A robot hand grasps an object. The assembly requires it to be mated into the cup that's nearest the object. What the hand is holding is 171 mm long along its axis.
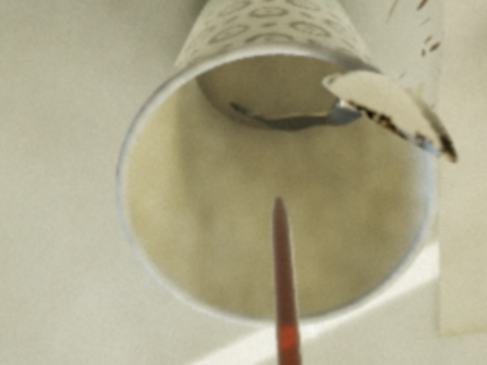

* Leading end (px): (278, 199)
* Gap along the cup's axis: 2 mm
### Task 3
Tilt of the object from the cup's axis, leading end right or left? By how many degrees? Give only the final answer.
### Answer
Left, 0.7°
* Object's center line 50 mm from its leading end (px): (284, 289)
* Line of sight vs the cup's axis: 28.5°
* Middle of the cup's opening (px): (277, 196)
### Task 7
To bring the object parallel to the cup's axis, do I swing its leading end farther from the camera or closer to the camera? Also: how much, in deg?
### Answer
Closer, 4.3°
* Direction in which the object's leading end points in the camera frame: [0.02, -0.39, 0.92]
